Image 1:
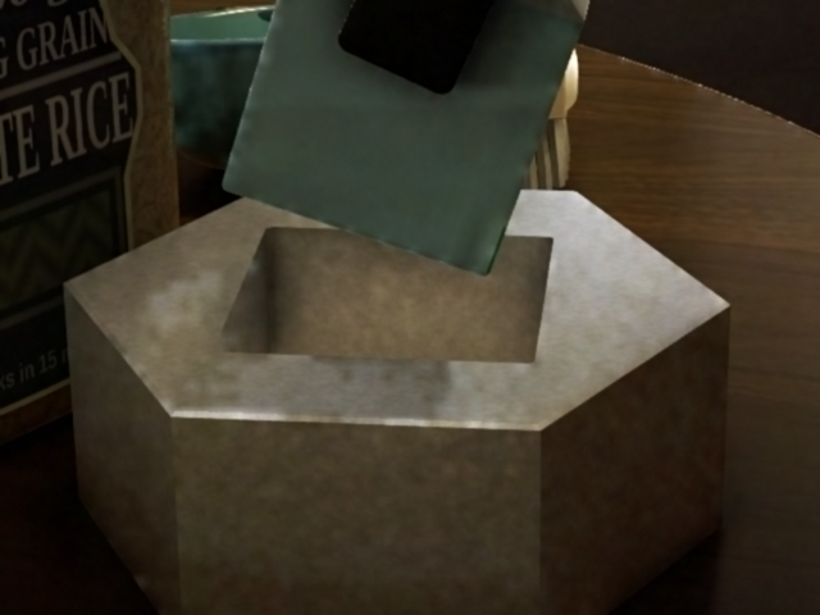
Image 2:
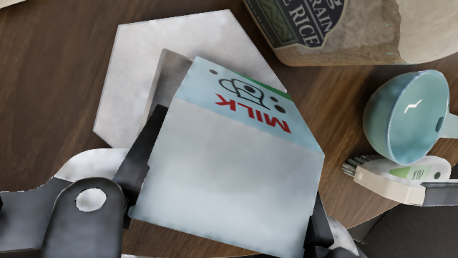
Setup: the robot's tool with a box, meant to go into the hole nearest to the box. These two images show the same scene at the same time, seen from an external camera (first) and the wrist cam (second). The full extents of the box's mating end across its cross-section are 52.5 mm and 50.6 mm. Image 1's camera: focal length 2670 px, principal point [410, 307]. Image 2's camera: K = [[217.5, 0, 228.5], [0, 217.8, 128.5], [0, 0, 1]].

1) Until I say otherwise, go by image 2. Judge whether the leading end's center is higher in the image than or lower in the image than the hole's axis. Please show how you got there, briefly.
Leading end at [226, 115], hole at [195, 109]
Gap along the axis ≈ 17.1 mm
Pushed straight in, it lands at [221, 110]
Its miss has a component of 1.1 px toward the bottom of the picture
Scale that way ≈ 1.56 px/mm
Offset = 1.1 / 1.56 = 0.7 mm
So: lower
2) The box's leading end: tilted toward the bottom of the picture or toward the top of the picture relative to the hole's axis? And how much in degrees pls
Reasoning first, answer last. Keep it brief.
Leading end at [226, 115]
50 mm back along its center line: [223, 177]
If it were straight, that would be at [251, 143]
The difference has a component of 34.8 px toward the bottom of the picture
At about 2.58 px/mm, that's 34.8 / 2.58 = 13.5 mm
Its rear end leans asin(13.5 / 50) = 16° that way, so its leading end points toward the top of the picture
So: up, 16°
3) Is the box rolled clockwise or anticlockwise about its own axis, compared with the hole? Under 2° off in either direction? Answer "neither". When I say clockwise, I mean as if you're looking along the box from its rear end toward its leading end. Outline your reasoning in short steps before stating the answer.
Across its leading end, its midline runs from [181, 98] to [266, 130]
Matched to the hole, that would run from [181, 99] to [267, 129]
So it's rolled about 1° clockwise
So: neither
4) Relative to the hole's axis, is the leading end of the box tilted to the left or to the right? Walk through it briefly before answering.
Leading end at [226, 115]
50 mm back along its center line: [223, 177]
If it were straight, that would be at [251, 143]
The difference has a component of 26.2 px to the left
At about 2.72 px/mm, that's 26.2 / 2.72 = 9.6 mm
Its rear end leans asin(9.6 / 50) = 11° that way, so its leading end points to the right
So: right
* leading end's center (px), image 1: [374, 173]
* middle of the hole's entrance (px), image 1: [392, 291]
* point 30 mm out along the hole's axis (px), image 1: [389, 137]
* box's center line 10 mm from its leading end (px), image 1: [390, 127]
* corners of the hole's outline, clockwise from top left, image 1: [265, 226], [555, 235], [534, 363], [212, 352]
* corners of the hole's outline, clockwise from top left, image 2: [162, 47], [253, 82], [223, 161], [136, 138]
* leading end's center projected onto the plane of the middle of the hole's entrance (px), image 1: [376, 257]
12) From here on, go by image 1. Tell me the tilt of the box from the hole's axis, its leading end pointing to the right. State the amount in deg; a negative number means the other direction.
-18
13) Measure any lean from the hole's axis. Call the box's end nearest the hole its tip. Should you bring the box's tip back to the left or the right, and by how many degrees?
The right, 18°
